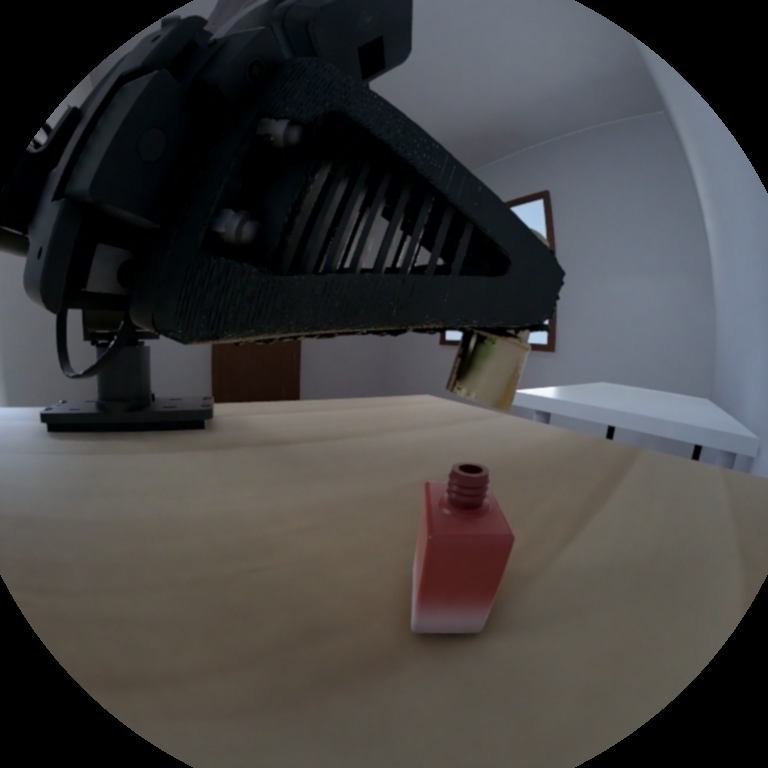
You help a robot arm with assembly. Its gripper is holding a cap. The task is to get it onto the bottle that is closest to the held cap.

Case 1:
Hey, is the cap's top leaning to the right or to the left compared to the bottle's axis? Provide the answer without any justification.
right

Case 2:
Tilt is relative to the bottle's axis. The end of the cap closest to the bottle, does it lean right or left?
It leans left.

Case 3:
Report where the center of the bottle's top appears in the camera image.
(470, 468)

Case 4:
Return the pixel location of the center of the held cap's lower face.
(477, 398)

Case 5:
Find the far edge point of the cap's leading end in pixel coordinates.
(478, 395)

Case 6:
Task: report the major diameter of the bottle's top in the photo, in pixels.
38 px

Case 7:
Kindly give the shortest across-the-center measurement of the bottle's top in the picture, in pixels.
14 px

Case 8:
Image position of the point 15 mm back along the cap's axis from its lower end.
(496, 340)

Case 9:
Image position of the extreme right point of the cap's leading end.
(509, 409)

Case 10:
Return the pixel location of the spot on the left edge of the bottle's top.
(451, 466)

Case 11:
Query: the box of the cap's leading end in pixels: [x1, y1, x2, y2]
[445, 387, 509, 410]

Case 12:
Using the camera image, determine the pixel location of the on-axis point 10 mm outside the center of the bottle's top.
(475, 432)

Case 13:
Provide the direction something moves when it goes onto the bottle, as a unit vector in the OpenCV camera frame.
[-0.05, 0.99, 0.12]

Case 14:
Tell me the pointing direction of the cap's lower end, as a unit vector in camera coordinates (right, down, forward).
[-0.28, 0.95, 0.15]

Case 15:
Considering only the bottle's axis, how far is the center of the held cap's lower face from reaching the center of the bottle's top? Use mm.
18.7 mm

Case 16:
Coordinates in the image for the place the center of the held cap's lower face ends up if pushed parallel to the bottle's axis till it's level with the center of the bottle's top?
(469, 468)

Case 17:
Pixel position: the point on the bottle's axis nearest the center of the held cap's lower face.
(479, 398)

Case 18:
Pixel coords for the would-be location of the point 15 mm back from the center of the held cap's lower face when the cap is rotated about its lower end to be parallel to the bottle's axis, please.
(482, 337)
